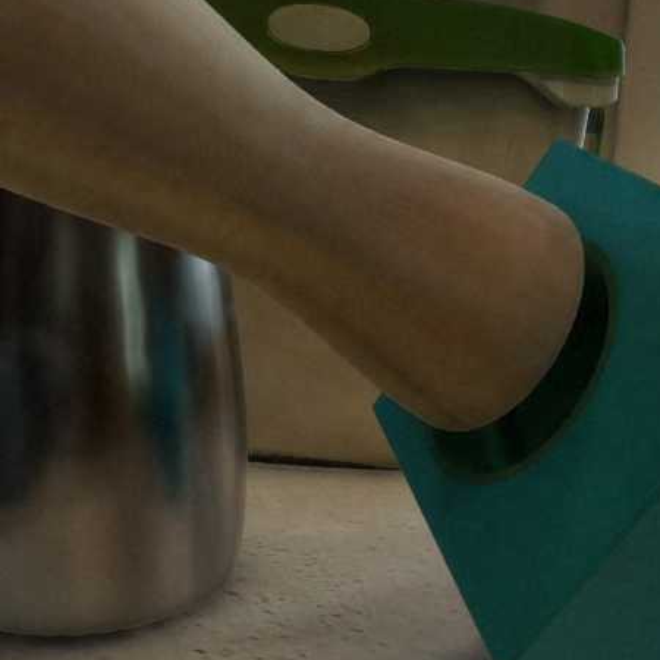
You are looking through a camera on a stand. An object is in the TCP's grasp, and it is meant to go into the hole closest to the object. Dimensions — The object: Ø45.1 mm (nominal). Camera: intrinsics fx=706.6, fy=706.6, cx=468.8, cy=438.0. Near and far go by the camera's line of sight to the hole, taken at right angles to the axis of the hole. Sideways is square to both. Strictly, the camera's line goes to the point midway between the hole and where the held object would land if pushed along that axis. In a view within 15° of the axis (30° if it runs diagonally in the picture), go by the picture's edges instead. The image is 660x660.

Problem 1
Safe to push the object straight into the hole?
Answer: No. Shift the object 4 mm toward the bottom of the picture and 2 mm nearer to the camera. Then guide it straight in.
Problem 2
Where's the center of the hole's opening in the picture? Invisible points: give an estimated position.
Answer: (509, 356)
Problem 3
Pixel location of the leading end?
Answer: (499, 323)
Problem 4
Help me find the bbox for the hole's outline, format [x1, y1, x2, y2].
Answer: [430, 243, 608, 474]
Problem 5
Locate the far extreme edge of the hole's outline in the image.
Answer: (456, 323)
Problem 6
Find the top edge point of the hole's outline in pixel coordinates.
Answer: (574, 245)
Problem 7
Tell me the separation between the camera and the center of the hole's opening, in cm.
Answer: 13.4 cm
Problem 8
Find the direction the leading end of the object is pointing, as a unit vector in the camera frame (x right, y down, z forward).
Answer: [0.74, 0.33, 0.58]
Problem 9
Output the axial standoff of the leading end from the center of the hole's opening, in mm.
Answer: 4
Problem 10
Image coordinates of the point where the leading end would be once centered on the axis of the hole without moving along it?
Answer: (493, 347)
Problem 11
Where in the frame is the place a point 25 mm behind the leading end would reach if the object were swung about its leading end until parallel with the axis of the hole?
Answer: (391, 257)
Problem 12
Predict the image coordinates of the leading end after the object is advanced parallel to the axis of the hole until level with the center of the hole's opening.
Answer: (514, 333)
